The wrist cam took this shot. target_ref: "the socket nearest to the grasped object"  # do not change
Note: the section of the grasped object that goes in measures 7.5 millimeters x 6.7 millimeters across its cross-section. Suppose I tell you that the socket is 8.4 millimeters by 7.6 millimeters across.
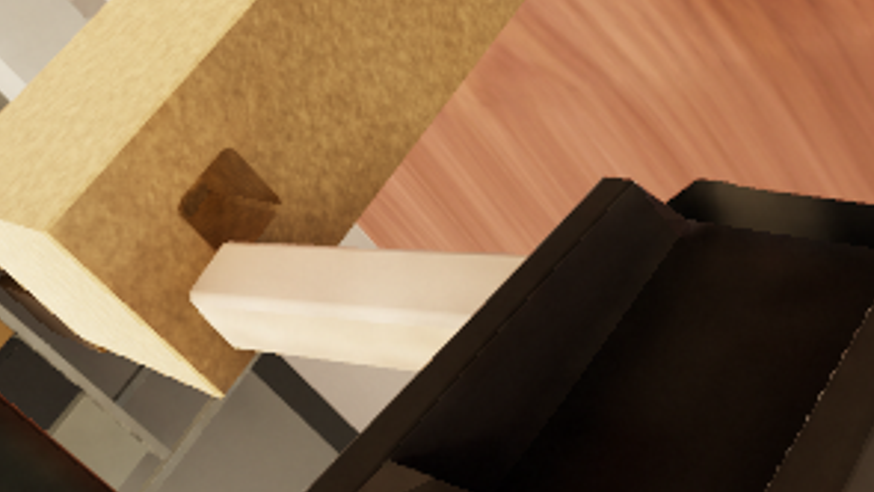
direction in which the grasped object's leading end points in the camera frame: [-0.77, 0.04, 0.64]
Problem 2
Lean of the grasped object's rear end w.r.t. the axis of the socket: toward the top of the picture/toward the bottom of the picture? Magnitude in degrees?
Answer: up, 7°
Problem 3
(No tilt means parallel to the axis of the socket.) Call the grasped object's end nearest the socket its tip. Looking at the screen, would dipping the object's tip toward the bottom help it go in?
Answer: No
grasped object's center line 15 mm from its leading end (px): (347, 307)
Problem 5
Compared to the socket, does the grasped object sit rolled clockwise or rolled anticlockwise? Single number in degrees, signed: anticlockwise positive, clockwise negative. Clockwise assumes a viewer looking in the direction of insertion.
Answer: -1
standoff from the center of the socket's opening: 2.1 mm
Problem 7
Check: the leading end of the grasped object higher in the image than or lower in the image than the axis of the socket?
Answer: lower
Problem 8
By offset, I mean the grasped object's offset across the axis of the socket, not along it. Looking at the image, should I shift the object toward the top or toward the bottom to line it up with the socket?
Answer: Shift it toward the top of the image.
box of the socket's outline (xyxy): [172, 142, 285, 269]
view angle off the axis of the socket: 31°
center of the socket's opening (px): (230, 206)
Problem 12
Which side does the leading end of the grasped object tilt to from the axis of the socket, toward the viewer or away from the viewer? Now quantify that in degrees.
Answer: toward, 7°
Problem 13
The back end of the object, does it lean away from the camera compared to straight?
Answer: Yes
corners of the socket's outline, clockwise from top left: (228, 142), (285, 204), (233, 269), (172, 208)
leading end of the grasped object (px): (227, 294)
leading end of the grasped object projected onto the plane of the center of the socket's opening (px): (214, 290)
